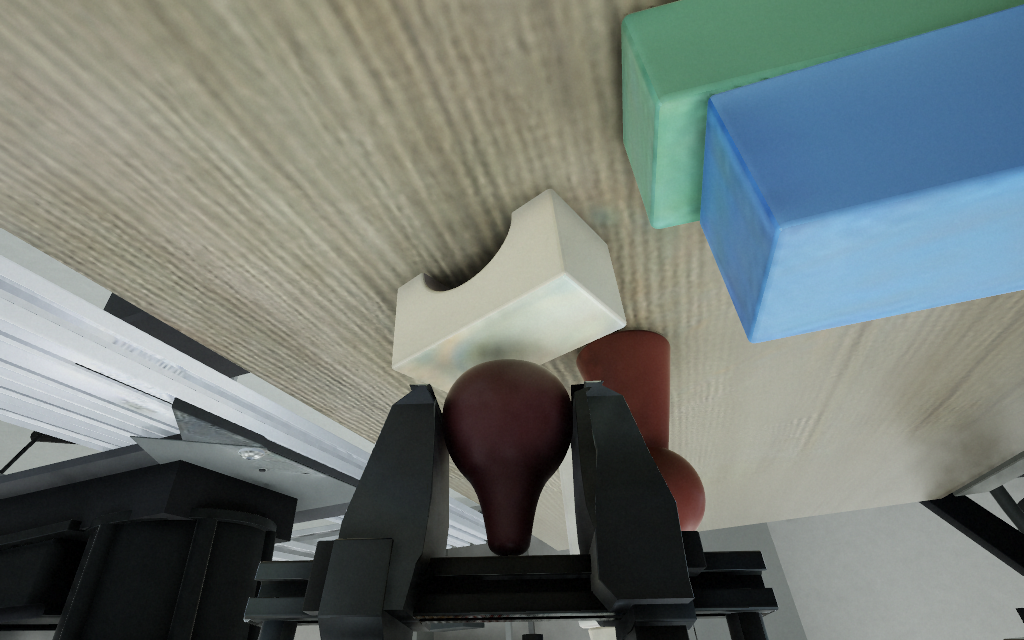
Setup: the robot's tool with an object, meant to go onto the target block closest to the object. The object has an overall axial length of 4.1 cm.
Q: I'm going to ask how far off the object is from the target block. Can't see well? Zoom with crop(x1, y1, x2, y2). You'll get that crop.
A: crop(230, 180, 690, 640)
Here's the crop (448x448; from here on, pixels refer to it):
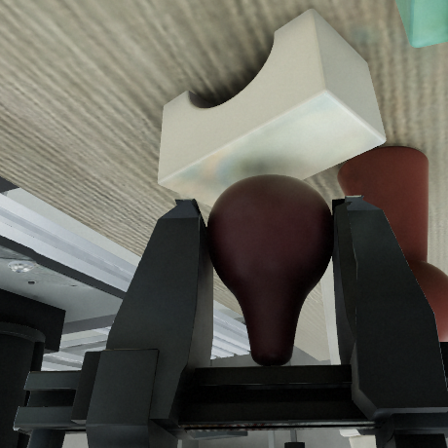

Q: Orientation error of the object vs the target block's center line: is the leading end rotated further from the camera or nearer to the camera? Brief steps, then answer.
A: If it were straight, the object would be seen about 64° from end-on
It's seen about 57° from end-on
Its tail end leans 64 - 57 = 7° nearer to the camera, so its leading end points further from the camera
=> Further

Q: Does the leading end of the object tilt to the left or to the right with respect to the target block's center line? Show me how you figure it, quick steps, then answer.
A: Leading end at [270, 204]
30 mm back along its center line: [271, 315]
If it were straight, that would be at [278, 319]
The difference has a component of 6.9 px to the left
At about 4.3 px/mm, that's 6.9 / 4.3 = 1.6 mm
Its tail end leans asin(1.6 / 30) = 3° that way, so its leading end points to the right
=> Right

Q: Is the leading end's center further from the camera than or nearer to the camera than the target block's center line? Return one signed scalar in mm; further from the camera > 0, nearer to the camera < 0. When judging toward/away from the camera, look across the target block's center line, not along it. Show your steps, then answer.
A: Leading end at [270, 204], target block at [267, 165]
Gap along the axis ≈ 10.7 mm
Pushed straight on, it lands at [267, 170]
Its miss has a component of 5.7 px further from the camera
Scale that way ≈ 1.82 px/mm
Offset = 5.7 / 1.82 = 3.1 mm
=> 3.1
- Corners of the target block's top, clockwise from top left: [155, 185], [327, 91], [389, 143], [227, 215]
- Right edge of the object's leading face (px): [324, 202]
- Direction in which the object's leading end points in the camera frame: [-0.01, -0.75, 0.66]
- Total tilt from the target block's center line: 7°
